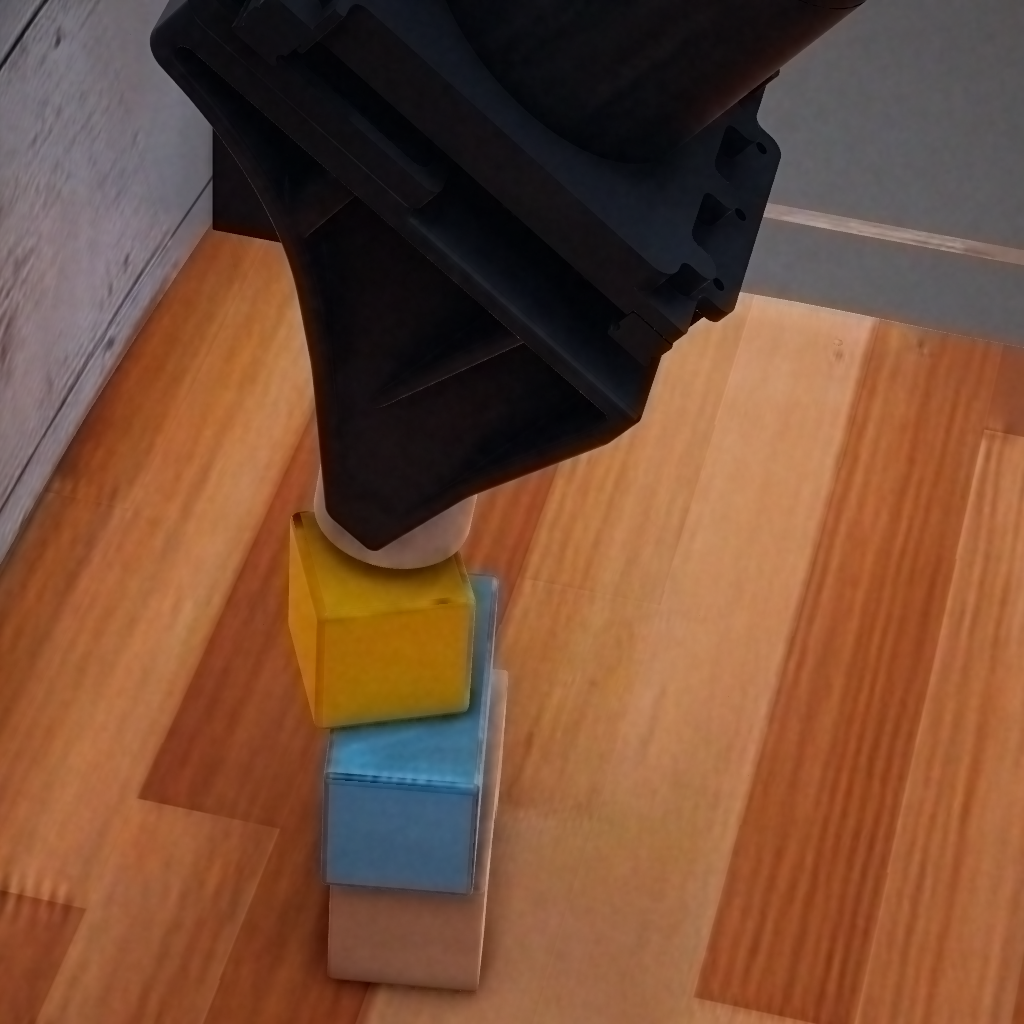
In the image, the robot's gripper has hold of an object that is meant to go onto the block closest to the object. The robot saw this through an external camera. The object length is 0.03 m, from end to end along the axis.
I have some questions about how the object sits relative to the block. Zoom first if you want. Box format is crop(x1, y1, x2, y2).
crop(260, 370, 600, 710)
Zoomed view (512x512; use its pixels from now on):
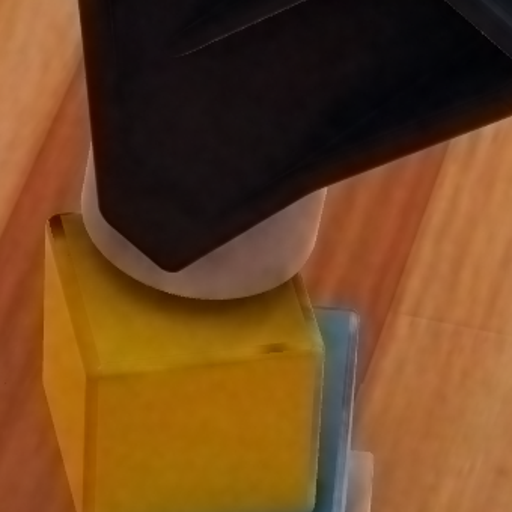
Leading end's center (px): [198, 220]
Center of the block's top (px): [184, 276]
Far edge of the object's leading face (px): [201, 141]
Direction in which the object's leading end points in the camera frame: [-0.17, 0.73, 0.67]
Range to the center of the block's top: 67.0 cm
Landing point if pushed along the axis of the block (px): [196, 246]
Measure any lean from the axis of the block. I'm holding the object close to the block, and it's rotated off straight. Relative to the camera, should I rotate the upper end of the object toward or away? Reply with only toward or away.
away
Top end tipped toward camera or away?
toward
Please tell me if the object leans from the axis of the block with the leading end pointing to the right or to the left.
Left
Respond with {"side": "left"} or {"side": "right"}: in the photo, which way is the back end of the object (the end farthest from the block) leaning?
{"side": "right"}
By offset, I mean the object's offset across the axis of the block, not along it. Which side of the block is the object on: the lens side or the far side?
the far side
